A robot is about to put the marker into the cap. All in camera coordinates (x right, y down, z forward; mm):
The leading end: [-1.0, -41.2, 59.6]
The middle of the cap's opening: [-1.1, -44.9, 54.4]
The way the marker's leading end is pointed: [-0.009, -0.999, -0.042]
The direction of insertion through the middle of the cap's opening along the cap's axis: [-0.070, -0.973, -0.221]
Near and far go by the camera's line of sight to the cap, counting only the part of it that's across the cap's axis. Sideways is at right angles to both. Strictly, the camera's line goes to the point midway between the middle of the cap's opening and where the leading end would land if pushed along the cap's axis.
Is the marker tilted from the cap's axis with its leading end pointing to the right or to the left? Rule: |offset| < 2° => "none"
right

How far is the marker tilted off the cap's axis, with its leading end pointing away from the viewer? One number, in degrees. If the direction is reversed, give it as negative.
10

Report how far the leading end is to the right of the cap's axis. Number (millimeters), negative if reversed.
-0.4

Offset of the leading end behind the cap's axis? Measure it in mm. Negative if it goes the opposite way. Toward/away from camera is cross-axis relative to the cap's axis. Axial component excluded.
4.3
